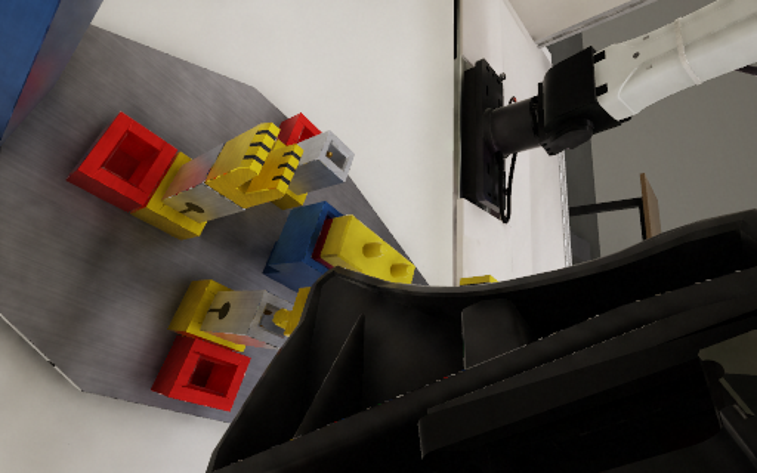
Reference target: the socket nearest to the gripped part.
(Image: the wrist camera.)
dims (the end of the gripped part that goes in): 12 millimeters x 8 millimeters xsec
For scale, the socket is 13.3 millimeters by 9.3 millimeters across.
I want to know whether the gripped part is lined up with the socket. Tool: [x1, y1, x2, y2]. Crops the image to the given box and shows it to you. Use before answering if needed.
[200, 260, 350, 410]
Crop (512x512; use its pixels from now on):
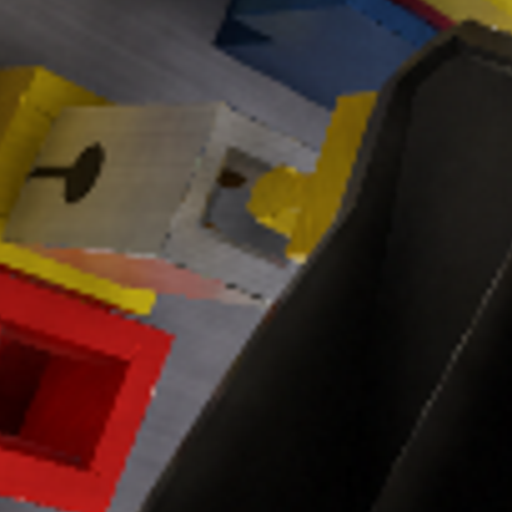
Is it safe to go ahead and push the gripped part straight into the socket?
No. Swing the gripped part's rear end 3.3° down in the image, pivoting on its leading end. Move the gripped part 2.3 mm towards the camera. Then slide it straight in.
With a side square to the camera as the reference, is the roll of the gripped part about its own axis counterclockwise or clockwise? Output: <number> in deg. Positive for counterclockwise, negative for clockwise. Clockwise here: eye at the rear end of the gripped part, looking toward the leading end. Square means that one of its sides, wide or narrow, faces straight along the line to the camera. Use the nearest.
-22.8
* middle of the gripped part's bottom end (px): (286,210)
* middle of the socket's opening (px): (257,208)
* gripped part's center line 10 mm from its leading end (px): (332,208)
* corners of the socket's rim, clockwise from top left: (229,150), (312,190), (284,265), (199,227)
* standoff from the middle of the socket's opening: 3.1 mm
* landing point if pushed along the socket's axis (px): (272,209)
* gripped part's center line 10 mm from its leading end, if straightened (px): (332,213)
